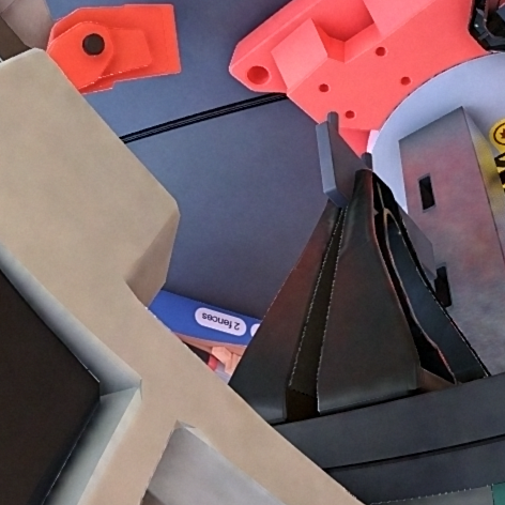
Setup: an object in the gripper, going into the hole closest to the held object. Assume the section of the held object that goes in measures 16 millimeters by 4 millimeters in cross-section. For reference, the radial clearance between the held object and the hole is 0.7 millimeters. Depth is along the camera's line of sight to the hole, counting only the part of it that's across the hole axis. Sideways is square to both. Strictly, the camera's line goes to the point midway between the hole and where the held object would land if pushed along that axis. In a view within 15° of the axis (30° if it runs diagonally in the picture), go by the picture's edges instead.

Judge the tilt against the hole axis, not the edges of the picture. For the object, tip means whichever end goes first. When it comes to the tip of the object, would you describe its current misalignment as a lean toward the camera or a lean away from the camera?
Away

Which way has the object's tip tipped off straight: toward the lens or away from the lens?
Away from the lens, by 4°.

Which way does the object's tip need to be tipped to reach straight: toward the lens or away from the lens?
Toward the lens, by 4°.

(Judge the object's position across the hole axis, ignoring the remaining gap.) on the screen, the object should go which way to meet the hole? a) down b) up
a

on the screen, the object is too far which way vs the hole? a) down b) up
b

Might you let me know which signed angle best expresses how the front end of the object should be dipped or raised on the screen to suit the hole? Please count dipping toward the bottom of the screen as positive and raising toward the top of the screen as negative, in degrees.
-3°

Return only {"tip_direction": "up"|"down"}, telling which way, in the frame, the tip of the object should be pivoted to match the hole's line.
{"tip_direction": "up"}

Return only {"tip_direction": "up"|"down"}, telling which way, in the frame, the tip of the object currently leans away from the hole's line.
{"tip_direction": "down"}
